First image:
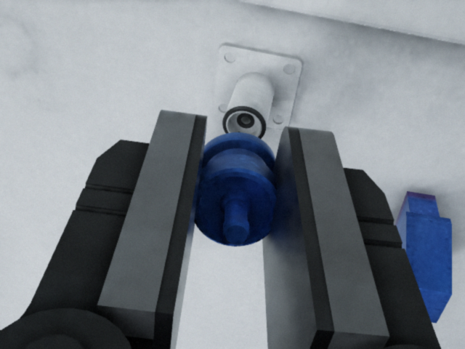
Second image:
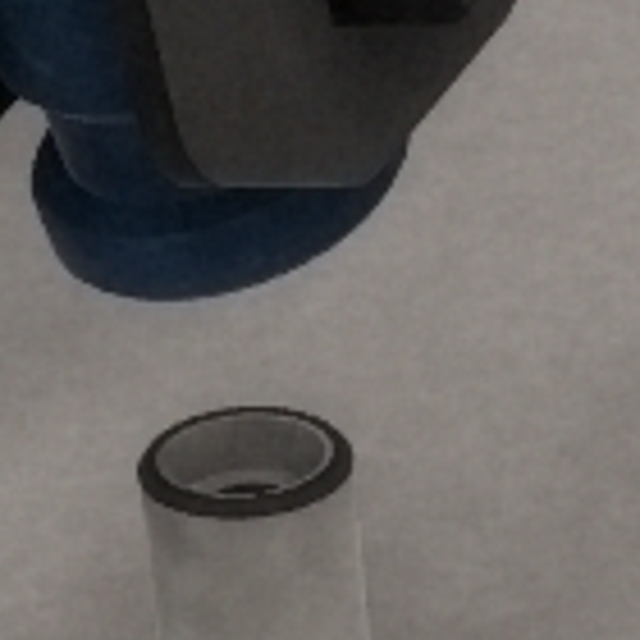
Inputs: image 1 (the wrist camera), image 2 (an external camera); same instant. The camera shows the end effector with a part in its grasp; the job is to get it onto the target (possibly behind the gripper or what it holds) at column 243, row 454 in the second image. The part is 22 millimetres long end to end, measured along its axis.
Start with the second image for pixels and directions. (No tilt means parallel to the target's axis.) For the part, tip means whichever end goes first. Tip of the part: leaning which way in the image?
Right

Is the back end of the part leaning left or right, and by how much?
Left, 13°

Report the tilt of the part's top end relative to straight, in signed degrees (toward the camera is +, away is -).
+9°

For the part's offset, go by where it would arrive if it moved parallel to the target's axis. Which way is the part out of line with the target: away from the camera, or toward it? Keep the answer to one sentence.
It is out of line away from the camera.

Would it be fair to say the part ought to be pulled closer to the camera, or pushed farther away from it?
pulled

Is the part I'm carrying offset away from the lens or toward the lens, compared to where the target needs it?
It's offset away from the lens.
